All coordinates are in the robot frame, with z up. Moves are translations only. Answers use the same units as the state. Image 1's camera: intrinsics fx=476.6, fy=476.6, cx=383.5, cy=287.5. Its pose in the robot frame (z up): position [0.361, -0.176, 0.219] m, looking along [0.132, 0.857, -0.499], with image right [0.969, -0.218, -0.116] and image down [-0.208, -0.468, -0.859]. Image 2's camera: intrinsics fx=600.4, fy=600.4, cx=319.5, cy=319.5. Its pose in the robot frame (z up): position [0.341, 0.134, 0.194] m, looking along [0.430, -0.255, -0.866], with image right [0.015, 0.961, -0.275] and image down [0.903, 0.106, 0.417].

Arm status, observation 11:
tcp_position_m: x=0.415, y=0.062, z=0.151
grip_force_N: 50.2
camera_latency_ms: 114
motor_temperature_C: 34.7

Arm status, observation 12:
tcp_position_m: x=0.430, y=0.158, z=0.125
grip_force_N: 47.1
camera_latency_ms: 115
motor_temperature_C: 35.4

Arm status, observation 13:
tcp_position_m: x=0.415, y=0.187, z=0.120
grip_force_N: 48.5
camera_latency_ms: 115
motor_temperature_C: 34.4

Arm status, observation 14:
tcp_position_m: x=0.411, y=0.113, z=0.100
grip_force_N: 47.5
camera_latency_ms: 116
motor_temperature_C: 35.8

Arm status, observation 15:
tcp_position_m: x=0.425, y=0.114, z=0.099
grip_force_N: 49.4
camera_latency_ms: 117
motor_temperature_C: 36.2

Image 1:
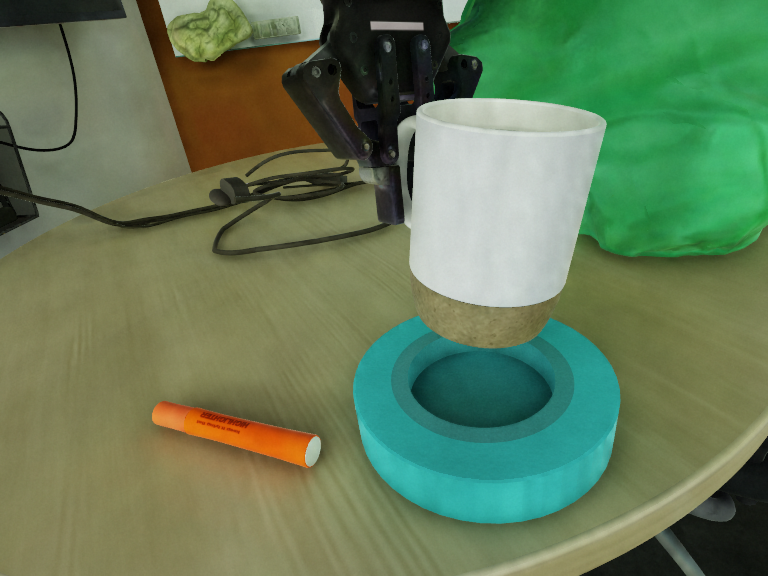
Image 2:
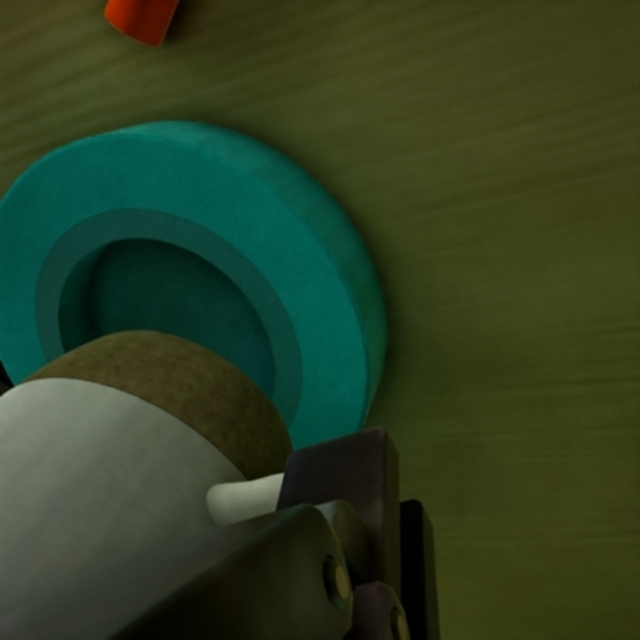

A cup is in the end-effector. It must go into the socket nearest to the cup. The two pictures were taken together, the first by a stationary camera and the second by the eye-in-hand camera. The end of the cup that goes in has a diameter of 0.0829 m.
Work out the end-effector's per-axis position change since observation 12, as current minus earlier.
x=-0.005, y=-0.044, z=-0.026
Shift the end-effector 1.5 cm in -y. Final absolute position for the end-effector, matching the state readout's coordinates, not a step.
x=0.425, y=0.099, z=0.099
